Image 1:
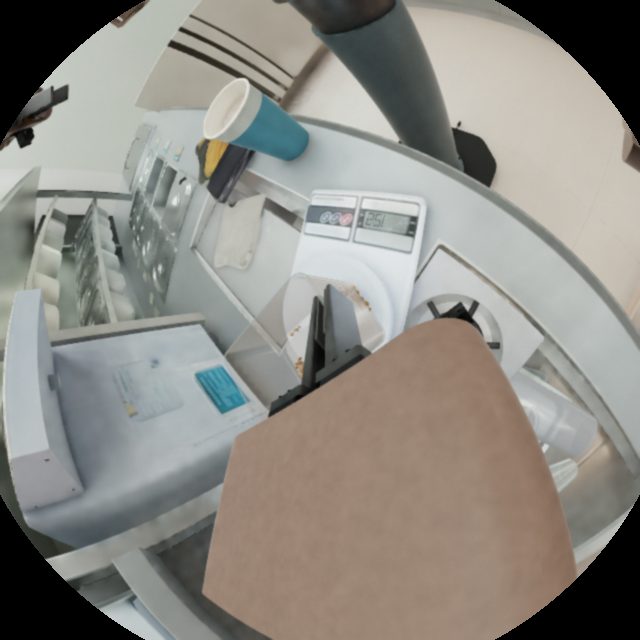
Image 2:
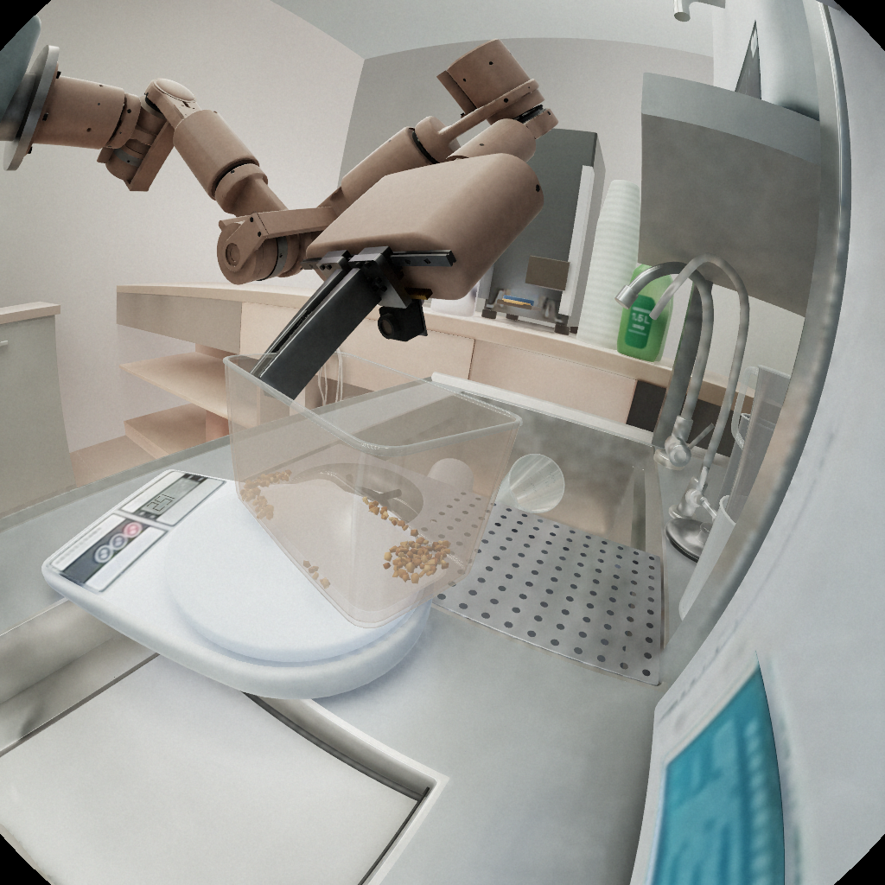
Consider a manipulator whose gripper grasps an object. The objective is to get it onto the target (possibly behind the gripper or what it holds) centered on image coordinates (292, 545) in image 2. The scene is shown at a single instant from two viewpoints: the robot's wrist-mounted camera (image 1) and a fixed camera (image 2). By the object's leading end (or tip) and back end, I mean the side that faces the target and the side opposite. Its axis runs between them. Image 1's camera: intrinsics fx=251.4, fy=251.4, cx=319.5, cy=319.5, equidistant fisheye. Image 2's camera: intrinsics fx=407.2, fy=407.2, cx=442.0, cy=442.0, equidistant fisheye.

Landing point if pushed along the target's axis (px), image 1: (331, 339)
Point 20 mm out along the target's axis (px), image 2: (291, 514)
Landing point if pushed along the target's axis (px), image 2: (339, 547)
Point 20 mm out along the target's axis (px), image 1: (319, 318)
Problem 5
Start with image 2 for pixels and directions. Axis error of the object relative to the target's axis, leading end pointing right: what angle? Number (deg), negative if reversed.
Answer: -1
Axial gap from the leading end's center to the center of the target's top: 10.2 mm
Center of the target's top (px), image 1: (329, 316)
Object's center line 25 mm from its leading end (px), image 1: (312, 346)
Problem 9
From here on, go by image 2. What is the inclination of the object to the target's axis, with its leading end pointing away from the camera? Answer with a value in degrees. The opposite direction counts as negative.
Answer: 0
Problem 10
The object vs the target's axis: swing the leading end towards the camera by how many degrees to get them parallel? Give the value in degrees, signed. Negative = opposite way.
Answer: 0
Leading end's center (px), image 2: (339, 532)
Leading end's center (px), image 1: (326, 341)
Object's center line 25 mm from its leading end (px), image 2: (341, 490)
